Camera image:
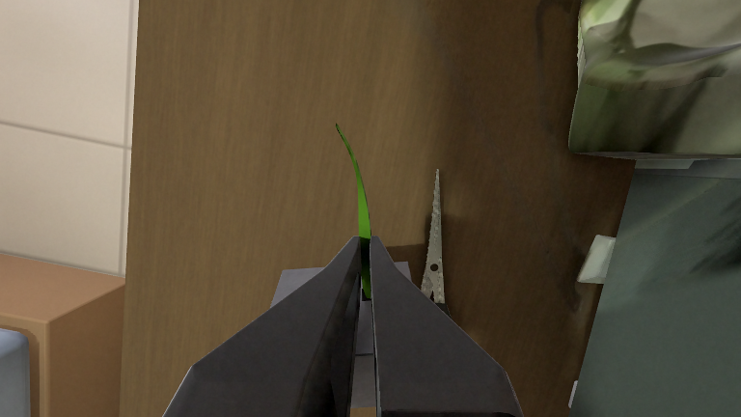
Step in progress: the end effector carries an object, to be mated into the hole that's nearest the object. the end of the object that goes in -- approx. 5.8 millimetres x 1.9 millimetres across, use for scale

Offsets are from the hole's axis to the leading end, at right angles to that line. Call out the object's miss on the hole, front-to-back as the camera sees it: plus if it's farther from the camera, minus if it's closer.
-3.1 mm

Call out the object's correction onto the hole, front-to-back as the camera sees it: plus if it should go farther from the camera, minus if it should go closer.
+3.1 mm

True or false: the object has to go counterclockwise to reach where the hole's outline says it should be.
True.

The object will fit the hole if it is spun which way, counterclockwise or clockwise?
counterclockwise

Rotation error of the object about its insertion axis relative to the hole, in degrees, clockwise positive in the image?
+10

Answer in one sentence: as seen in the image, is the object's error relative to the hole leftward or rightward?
Its error is leftward.

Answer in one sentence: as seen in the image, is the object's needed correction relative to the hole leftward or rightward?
Its needed correction is rightward.

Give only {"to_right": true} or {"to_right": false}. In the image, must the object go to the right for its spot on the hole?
{"to_right": true}
